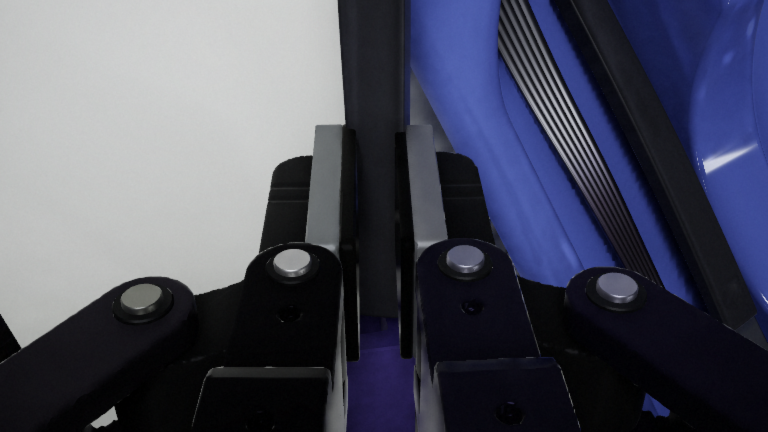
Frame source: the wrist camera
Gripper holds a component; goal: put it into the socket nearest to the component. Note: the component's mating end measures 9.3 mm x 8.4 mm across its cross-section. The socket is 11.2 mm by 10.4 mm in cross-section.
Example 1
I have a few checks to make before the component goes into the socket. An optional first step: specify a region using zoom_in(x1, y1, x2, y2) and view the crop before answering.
zoom_in(270, 150, 490, 370)
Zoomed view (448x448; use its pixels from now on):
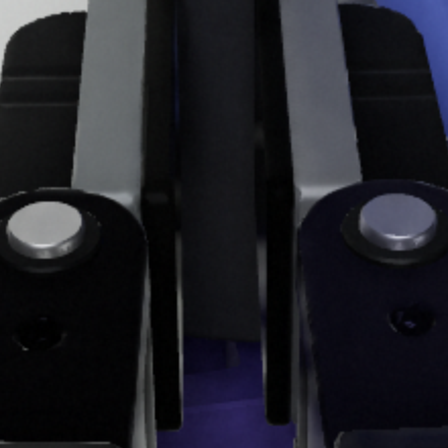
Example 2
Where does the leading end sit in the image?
[227, 316]
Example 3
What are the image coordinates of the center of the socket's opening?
[175, 342]
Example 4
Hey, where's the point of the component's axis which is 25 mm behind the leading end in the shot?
[221, 84]
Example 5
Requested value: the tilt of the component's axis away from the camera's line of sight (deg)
54°
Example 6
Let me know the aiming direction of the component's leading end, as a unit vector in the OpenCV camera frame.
[0.02, 0.87, 0.50]
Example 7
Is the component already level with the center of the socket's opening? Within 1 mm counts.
no
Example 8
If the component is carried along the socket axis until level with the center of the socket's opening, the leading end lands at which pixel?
[228, 342]
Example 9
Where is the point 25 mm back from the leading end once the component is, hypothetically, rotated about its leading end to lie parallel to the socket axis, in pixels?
[224, 83]
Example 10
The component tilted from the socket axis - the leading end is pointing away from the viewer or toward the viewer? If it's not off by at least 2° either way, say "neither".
neither
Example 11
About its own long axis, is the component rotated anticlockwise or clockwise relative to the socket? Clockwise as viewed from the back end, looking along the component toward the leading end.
clockwise
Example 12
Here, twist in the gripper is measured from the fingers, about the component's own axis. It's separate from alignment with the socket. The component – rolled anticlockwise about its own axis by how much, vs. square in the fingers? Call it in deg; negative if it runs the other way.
-10
